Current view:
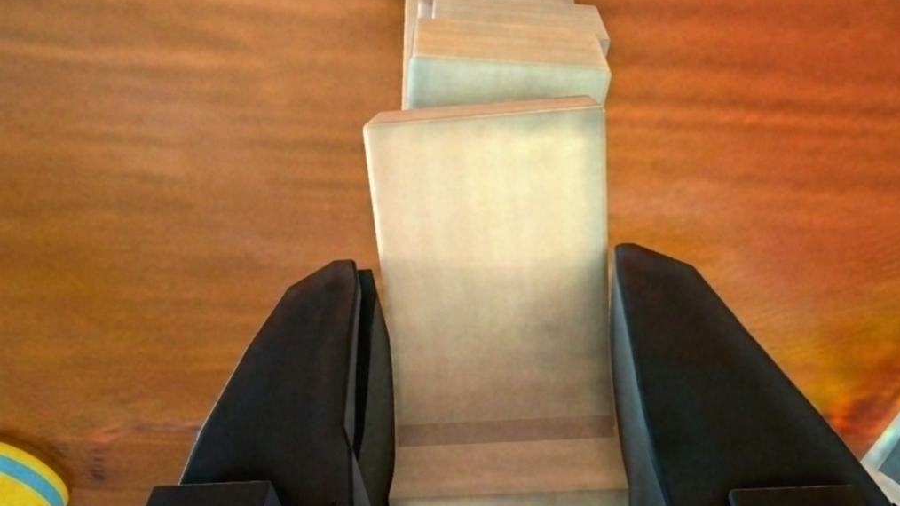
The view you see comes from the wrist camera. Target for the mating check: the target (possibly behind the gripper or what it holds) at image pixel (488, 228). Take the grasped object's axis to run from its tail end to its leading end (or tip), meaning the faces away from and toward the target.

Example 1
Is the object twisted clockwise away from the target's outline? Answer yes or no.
No
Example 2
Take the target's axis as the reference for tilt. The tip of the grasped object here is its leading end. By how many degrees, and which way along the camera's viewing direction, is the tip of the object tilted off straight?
22° away from the camera
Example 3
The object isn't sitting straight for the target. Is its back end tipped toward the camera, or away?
Toward
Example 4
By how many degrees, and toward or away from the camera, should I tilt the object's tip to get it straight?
22 degrees, toward the camera.
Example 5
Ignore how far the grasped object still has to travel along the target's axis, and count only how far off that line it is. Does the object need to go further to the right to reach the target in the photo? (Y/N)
N
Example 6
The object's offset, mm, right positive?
1 mm
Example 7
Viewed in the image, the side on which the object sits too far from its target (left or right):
Right
